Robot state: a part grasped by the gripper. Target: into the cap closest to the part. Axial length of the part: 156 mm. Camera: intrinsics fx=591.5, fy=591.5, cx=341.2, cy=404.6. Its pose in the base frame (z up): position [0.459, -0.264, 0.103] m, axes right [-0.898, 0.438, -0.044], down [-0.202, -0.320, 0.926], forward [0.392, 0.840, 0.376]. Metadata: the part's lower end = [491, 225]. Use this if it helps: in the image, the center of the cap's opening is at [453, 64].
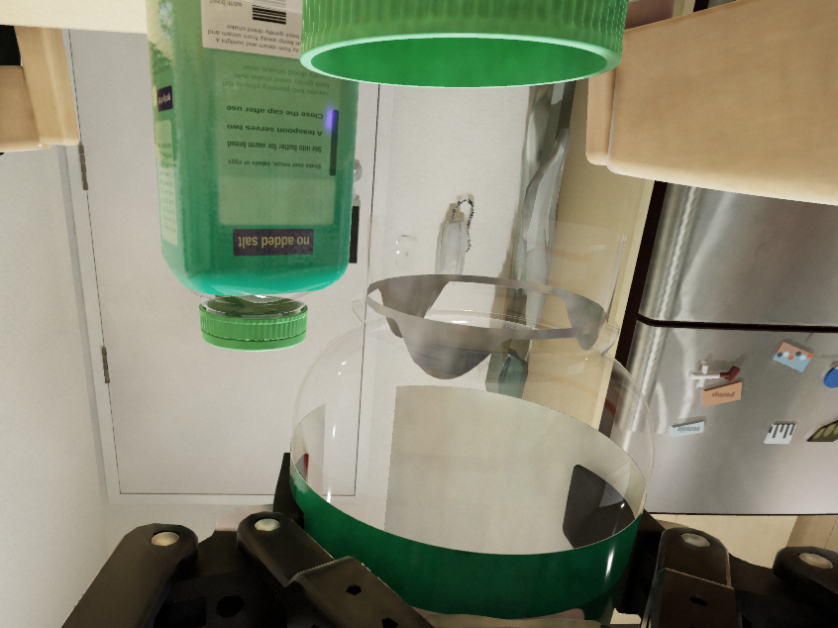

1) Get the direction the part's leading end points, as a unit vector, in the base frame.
[-0.01, -0.02, -1.00]
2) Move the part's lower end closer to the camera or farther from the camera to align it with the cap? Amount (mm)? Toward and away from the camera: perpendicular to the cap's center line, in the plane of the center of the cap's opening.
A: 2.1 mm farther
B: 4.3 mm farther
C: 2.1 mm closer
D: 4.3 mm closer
B
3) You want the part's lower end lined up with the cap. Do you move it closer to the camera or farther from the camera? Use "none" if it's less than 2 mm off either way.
Farther
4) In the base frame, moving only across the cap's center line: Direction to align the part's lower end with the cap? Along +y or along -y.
+y
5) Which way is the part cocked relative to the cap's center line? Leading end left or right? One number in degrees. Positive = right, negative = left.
0.2
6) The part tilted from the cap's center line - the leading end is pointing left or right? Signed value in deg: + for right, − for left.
0.2
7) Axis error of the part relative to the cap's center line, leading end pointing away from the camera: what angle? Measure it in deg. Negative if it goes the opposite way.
-1.3
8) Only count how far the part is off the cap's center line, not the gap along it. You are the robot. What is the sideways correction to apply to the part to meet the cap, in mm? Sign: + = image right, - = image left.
-10.9 mm
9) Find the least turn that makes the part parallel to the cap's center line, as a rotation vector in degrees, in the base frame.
[1, -1, 0]
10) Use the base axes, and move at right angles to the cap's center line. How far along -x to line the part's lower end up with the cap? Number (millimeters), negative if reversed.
-11.7
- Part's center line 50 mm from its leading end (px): [460, 446]
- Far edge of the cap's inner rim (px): [456, 84]
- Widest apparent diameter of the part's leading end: 260 px
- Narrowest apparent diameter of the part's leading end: 28 px
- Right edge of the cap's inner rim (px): [605, 67]
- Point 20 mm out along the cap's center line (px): [442, 175]
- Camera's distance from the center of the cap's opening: 13.4 cm
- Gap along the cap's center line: 28.9 mm
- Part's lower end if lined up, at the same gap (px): [437, 220]
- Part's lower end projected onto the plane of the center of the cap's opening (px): [513, 62]
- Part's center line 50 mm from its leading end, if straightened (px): [461, 448]
